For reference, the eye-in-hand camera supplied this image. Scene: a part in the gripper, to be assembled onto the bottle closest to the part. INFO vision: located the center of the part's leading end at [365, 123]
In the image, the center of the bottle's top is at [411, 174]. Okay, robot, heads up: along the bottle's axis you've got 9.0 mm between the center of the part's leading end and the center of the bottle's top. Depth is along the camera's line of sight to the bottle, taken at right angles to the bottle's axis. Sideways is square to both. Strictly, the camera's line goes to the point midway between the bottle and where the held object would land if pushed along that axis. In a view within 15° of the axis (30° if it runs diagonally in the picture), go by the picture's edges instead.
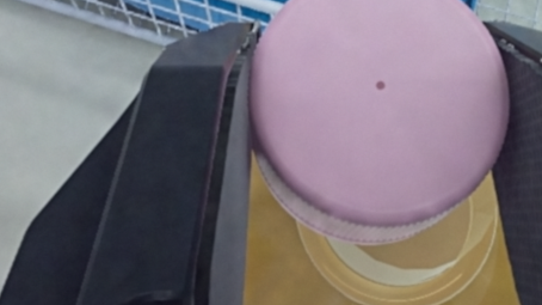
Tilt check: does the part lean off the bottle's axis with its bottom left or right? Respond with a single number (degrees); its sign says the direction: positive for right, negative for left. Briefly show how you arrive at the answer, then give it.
Bottom at [365, 123]
10 mm back along its center line: [373, 103]
If it were straight, that would be at [372, 98]
The difference has a component of 2.6 px right
At about 8.59 px/mm, that's 2.6 / 8.59 = 0.3 mm
Its rear end leans asin(0.3 / 10) = 2° that way, so its bottom points left
=> -2

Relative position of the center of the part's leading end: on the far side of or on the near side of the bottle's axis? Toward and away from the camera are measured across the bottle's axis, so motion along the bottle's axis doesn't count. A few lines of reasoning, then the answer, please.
Bottom at [365, 123], bottle at [411, 174]
Gap along the axis ≈ 9.0 mm
Pushed straight on, it lands at [359, 142]
Its miss has a component of 6.9 px to the far side
Scale that way ≈ 7.19 px/mm
Offset = 6.9 / 7.19 = 1.0 mm
=> far side

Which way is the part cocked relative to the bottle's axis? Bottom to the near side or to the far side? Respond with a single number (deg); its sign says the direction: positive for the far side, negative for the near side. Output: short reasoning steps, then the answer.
If it were straight, the part would be seen about 17° from end-on
It's seen about 14° from end-on
Its rear end leans 17 - 14 = 3° to the near side, so its bottom points to the far side
=> 3
